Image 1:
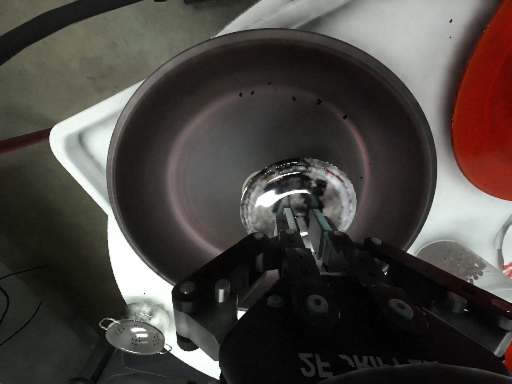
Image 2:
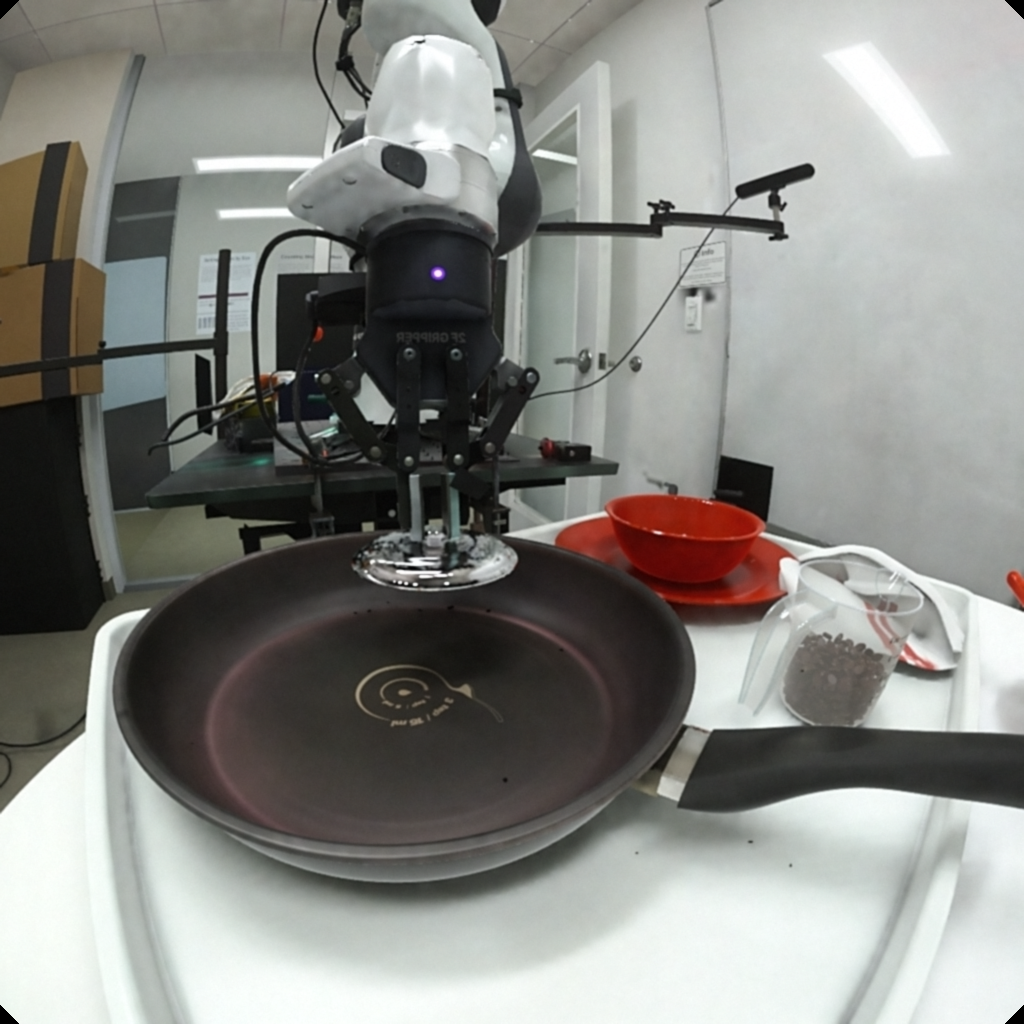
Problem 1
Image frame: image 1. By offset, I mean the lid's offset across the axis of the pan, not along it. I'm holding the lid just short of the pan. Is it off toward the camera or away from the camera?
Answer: It's off toward the camera.
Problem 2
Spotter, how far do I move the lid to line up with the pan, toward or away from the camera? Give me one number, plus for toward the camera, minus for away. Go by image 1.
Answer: -23 mm
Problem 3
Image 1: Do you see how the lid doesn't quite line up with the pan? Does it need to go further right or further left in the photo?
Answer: It needs to go further left.
